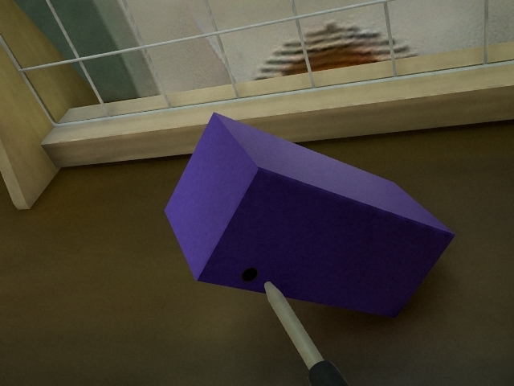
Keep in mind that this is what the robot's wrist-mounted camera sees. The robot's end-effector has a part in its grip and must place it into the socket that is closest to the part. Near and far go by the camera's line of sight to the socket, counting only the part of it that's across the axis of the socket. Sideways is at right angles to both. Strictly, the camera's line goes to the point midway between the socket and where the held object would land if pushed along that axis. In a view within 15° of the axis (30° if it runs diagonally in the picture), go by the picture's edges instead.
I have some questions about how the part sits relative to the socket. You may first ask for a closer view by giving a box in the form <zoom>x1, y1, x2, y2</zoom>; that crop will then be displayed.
<zoom>230, 200, 370, 340</zoom>
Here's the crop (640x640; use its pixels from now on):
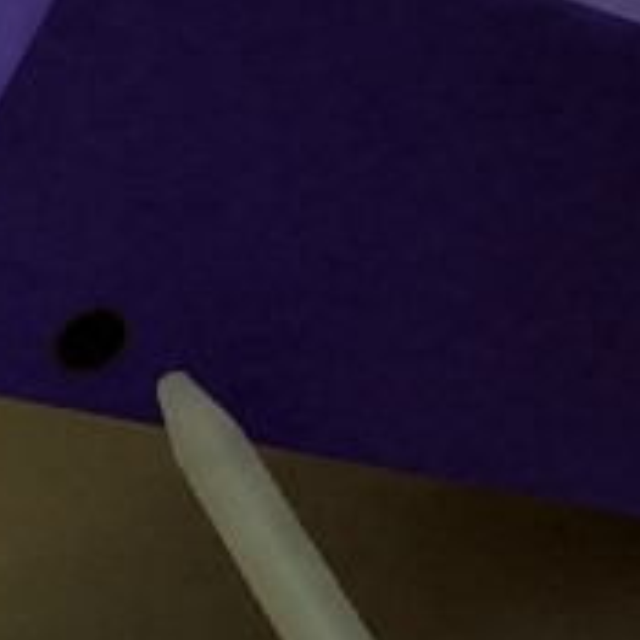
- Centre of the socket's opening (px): (91, 340)
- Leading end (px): (172, 384)
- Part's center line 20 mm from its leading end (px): (299, 594)
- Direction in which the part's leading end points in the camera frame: [-0.38, -0.53, 0.76]
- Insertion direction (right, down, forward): [-0.37, -0.50, 0.78]
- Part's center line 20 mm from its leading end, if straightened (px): (295, 588)
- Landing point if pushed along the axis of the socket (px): (121, 299)
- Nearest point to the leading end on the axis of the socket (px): (141, 426)

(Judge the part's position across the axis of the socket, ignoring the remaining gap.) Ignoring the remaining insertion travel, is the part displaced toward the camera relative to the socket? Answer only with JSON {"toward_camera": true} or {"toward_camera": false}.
{"toward_camera": true}

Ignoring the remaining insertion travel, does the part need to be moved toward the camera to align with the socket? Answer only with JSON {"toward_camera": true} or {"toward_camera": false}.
{"toward_camera": false}

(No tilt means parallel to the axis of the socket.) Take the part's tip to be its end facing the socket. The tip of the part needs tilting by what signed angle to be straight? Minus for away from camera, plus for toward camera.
-2°

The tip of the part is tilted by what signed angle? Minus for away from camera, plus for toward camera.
+2°

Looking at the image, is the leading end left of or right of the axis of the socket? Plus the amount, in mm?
Right, 3.3 mm
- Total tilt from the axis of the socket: 2 degrees
